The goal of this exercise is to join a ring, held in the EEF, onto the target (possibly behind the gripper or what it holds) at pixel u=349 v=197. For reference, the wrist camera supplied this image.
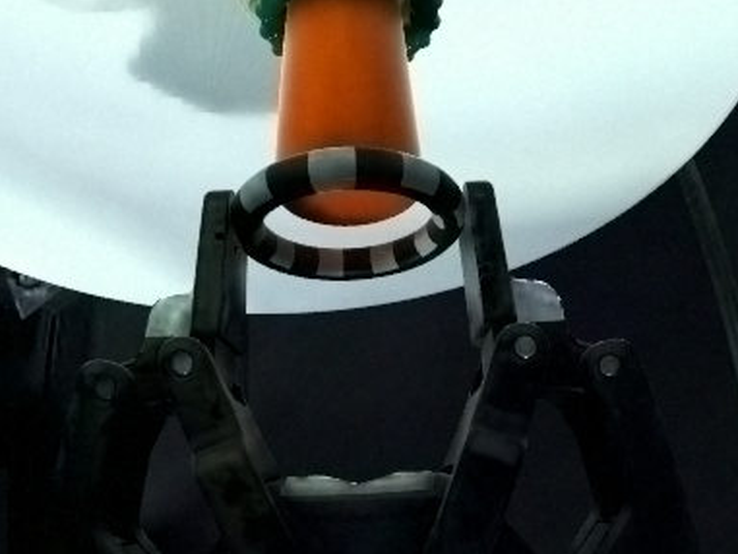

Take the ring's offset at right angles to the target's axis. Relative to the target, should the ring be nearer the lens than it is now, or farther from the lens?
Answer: Farther
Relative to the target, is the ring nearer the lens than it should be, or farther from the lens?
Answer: Nearer
